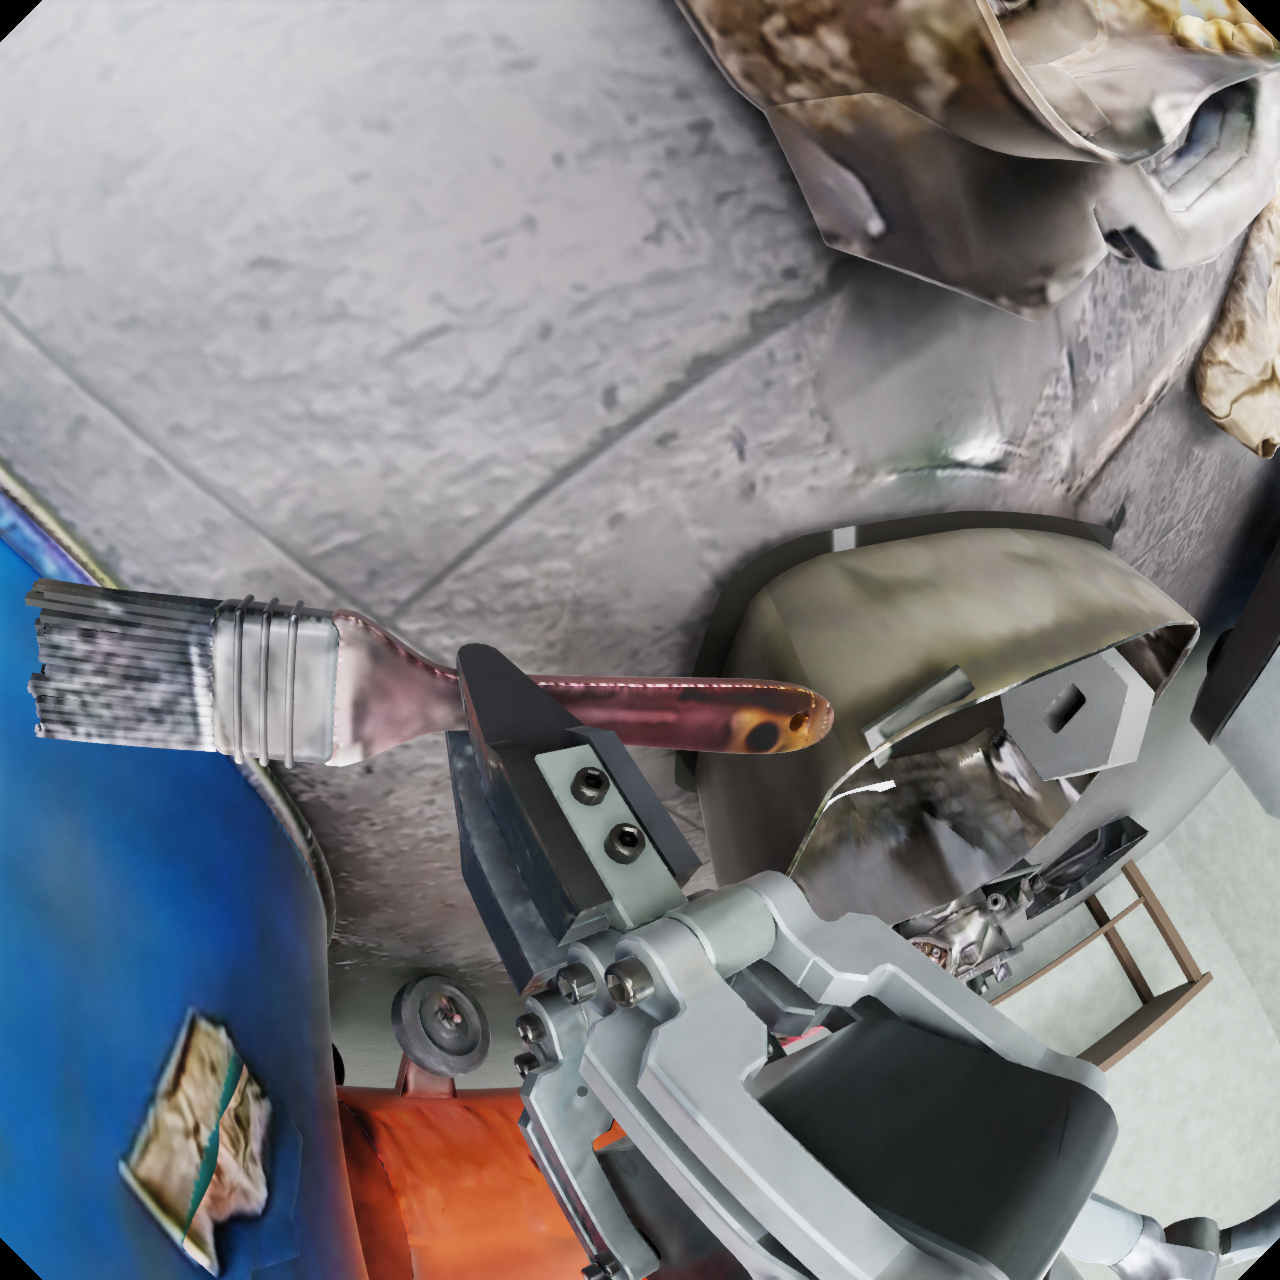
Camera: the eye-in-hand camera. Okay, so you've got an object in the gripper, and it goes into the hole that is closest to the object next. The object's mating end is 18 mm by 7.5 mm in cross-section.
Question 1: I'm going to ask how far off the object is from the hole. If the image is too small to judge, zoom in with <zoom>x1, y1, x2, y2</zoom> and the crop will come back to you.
<zoom>540, 360, 1140, 960</zoom>
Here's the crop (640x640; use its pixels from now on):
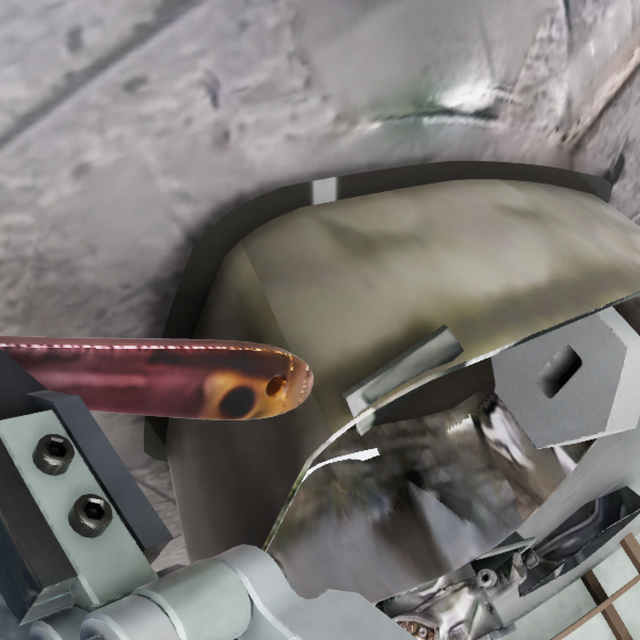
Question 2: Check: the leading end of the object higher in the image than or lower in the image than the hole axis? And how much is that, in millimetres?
lower, 9.9 mm
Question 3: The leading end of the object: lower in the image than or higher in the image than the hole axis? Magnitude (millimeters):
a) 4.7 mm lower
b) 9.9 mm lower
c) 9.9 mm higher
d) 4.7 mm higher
b
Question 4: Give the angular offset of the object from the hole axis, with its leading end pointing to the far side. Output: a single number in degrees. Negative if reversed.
0
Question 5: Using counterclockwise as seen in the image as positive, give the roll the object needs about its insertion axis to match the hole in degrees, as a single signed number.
-23
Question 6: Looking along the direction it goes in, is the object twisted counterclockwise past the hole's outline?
Yes.
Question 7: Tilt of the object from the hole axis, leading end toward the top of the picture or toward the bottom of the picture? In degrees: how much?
up, 1°
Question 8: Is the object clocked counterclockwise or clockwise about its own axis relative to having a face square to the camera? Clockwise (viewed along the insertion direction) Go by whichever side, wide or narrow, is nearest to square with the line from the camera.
clockwise
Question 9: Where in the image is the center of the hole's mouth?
(558,371)
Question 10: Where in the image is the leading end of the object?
(305,383)
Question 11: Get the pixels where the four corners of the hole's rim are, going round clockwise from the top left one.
(566,341), (584,362), (549,400), (533,379)
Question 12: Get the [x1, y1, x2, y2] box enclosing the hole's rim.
[533, 341, 584, 400]
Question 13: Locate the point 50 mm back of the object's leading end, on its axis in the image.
(134,376)
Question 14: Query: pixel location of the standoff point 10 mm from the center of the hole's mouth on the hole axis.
(549,370)
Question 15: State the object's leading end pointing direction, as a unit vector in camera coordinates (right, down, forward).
[0.89, 0.10, 0.45]
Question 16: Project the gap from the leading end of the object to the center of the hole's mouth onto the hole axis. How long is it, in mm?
163.4 mm
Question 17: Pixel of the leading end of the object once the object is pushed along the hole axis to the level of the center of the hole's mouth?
(557,394)
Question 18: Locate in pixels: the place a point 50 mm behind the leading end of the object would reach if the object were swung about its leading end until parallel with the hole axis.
(134,371)
